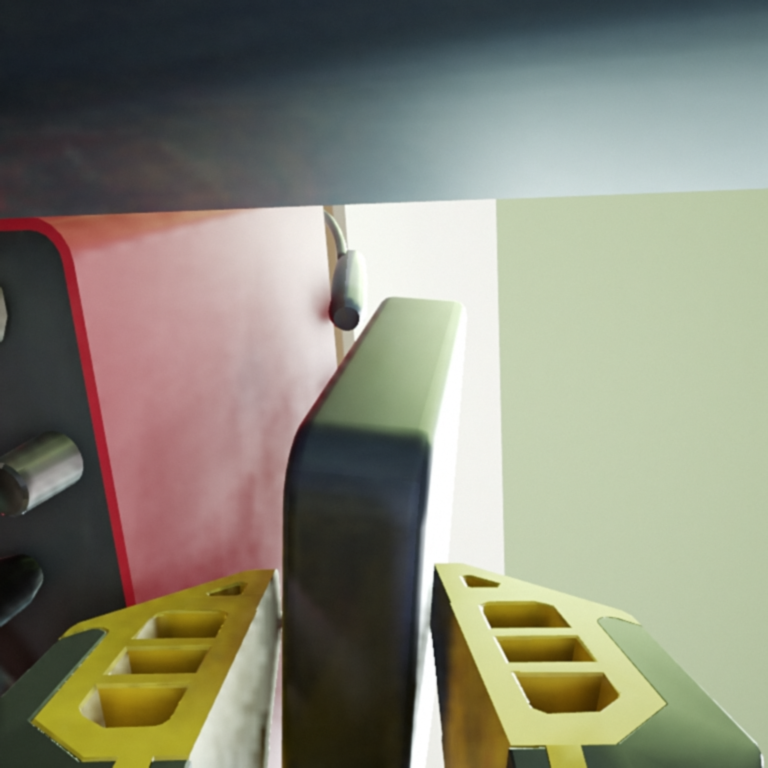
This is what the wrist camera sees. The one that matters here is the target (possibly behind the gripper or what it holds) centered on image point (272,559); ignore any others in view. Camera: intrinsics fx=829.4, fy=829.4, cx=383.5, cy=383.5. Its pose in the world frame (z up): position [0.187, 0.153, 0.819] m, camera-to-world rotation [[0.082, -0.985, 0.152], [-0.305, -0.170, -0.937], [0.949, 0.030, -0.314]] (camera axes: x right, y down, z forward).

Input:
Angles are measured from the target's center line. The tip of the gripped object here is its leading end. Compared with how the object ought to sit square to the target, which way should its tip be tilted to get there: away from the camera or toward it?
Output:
Away from the camera

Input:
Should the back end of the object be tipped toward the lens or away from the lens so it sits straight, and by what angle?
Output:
Toward the lens, 11.8°

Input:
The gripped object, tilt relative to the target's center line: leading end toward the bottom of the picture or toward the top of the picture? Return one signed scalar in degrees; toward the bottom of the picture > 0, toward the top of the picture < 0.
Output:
-0.5

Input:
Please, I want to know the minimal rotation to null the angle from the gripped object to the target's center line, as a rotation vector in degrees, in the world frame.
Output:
[-12, 1, 0]

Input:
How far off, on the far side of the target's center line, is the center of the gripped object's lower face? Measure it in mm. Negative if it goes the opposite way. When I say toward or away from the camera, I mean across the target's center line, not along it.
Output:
-5.7

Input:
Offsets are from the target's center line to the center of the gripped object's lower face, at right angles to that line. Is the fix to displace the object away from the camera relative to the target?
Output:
Yes

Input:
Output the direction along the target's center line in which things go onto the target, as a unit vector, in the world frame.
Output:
[0.00, 0.00, -1.00]

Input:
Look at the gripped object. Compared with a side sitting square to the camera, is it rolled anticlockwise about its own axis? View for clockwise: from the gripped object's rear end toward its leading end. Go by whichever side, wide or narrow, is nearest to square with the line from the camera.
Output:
yes

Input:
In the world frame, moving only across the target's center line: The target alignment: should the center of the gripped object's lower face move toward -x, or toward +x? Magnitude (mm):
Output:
1.0 mm +x
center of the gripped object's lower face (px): (340, 573)
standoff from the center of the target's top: 19.2 mm
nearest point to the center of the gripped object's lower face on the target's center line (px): (350, 567)
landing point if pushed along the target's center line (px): (260, 564)
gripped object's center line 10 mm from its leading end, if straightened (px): (384, 578)
